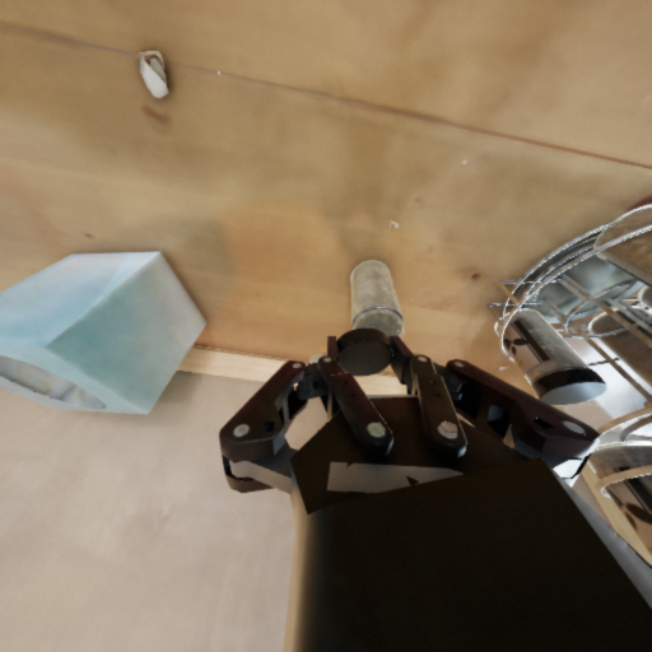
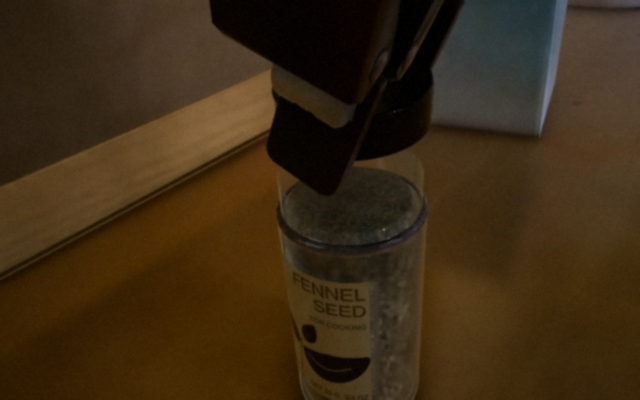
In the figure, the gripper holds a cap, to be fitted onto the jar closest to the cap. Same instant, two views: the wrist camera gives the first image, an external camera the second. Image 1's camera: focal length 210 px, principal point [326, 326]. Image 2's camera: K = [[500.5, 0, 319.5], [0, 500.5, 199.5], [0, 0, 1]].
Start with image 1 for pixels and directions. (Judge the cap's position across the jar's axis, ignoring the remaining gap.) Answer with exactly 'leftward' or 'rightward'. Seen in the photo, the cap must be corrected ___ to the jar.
rightward
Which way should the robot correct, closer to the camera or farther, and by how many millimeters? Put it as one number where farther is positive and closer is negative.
-2 mm
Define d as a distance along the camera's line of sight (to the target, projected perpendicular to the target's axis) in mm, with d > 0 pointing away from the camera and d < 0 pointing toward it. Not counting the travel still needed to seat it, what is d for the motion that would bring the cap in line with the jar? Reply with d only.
-2
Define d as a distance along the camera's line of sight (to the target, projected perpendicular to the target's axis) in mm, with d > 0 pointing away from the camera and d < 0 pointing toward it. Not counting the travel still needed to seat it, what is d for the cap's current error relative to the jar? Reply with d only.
2
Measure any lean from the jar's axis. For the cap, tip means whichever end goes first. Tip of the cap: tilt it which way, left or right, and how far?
5.8° to the right
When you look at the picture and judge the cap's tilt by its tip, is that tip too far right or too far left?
The tip is too far left.
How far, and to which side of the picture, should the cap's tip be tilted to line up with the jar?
5.8° to the right
